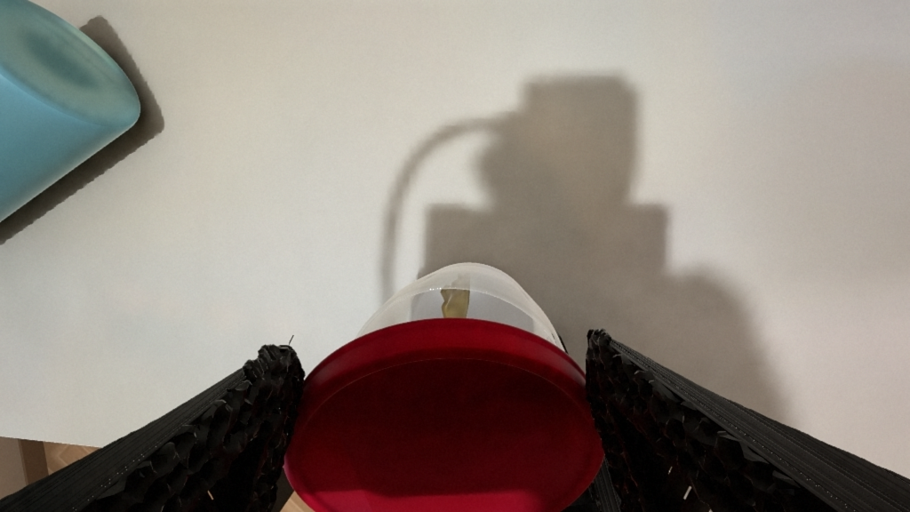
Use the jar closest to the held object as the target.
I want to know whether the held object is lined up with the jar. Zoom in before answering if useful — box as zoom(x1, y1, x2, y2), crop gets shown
zoom(140, 60, 580, 500)
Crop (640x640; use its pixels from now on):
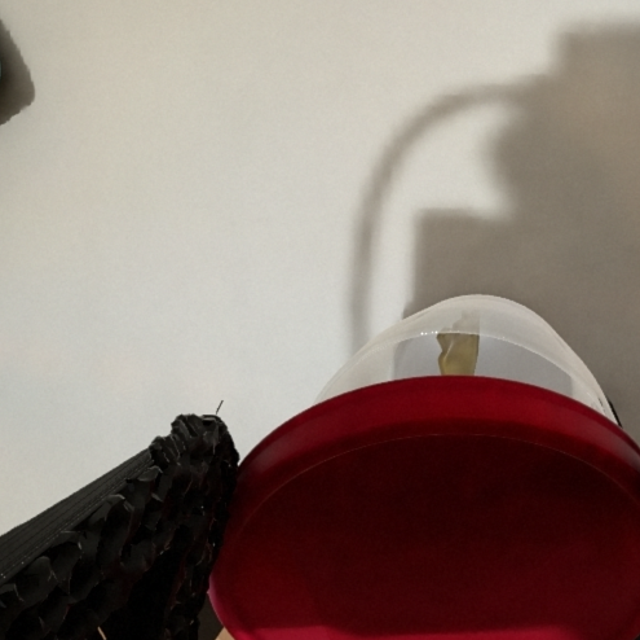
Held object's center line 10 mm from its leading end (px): (447,593)

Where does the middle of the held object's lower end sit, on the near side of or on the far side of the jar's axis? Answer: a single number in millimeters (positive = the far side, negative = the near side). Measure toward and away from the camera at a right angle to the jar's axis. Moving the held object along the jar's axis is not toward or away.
0.3
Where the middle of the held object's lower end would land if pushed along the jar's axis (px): (456,497)
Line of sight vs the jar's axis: 31.6°
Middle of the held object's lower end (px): (445,549)

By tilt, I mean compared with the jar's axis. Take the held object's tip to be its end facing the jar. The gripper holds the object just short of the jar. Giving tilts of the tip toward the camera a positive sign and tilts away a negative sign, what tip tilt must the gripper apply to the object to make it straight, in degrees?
-17.8°

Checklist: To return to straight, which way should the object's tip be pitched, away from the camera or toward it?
The tip should be pitched 17.8° away from the camera.
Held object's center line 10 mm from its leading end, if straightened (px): (439,581)

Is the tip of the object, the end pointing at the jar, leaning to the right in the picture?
No

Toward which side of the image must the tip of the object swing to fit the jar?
Right
